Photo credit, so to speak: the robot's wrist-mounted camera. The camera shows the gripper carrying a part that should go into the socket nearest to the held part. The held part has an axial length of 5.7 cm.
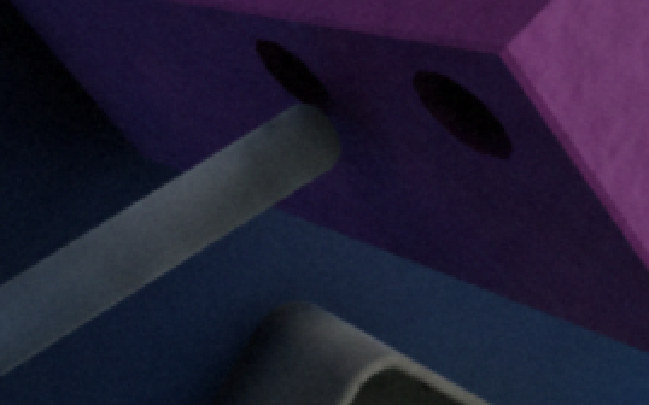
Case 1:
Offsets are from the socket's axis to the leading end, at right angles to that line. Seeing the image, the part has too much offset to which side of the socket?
The right
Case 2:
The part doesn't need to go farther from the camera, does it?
Yes, it does.
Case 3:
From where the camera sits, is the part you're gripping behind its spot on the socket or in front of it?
In front
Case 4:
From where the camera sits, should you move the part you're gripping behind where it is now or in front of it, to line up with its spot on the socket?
Behind
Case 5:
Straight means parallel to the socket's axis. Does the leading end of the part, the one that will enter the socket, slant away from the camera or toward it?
away
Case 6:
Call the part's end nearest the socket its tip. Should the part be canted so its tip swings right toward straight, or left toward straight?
Left
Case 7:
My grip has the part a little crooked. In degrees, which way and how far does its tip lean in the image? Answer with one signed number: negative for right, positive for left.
-14°
